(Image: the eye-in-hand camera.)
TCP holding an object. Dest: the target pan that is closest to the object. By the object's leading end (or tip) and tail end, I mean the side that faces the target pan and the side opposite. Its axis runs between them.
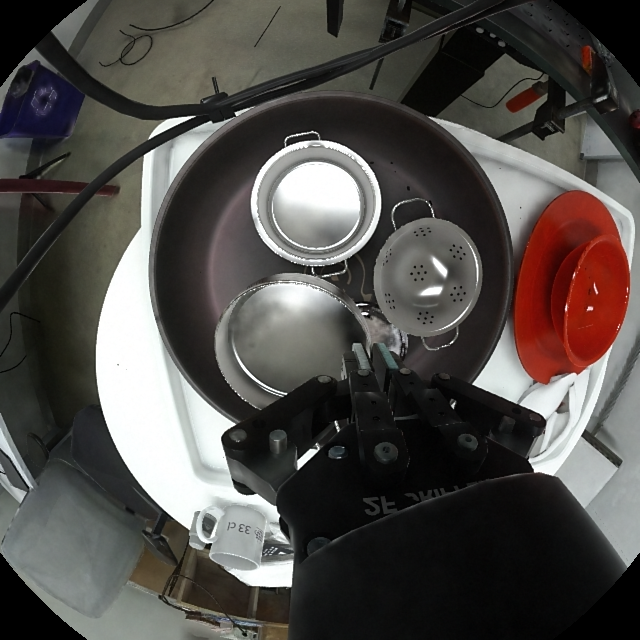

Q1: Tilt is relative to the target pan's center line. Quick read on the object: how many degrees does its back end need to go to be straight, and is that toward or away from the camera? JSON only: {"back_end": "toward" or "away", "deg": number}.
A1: {"back_end": "toward", "deg": 5.3}
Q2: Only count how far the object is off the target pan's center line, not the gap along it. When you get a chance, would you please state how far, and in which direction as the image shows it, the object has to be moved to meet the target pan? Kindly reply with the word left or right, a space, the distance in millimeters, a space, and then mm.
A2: right 29.4 mm
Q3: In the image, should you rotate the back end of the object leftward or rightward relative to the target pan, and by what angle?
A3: Rightward, 3.9°
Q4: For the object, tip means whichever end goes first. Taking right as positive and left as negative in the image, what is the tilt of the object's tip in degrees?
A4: 3.9°
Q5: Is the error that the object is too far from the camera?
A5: Yes
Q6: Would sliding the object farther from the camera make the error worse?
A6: Yes
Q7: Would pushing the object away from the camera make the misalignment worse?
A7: Yes
